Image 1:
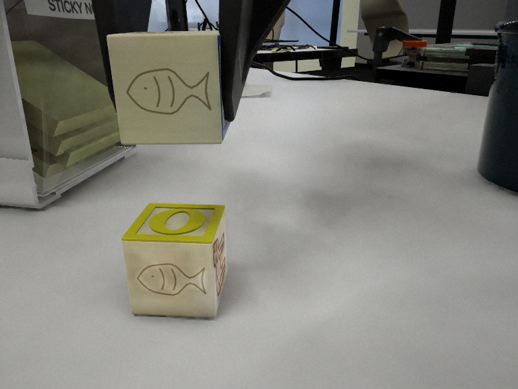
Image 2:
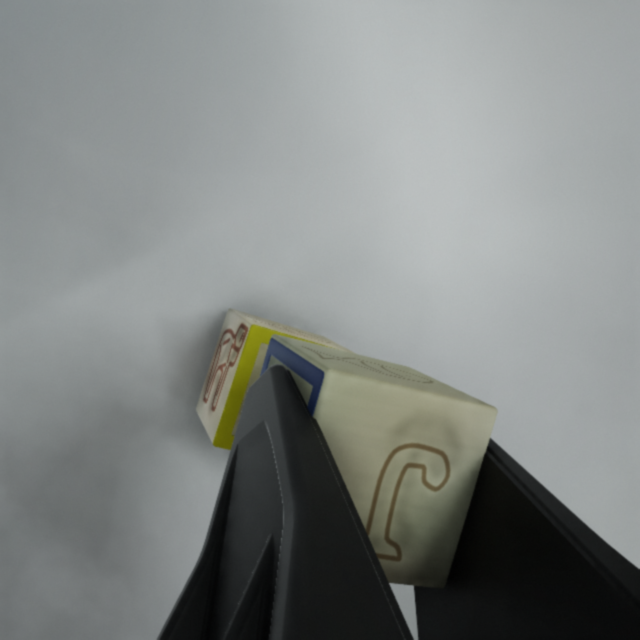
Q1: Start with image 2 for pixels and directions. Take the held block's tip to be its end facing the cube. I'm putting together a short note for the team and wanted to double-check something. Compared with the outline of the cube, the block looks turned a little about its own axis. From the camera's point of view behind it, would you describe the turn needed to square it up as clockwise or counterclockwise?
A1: Clockwise
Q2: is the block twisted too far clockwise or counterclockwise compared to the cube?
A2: counterclockwise
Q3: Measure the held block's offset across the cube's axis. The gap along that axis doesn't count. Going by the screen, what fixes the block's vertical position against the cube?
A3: Bring it lower
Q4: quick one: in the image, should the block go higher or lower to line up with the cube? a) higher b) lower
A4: b
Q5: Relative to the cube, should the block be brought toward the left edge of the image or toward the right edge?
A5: It should be brought toward the right edge.
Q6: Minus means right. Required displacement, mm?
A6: -3.0 mm
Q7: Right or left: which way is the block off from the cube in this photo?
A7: It's off to the left.
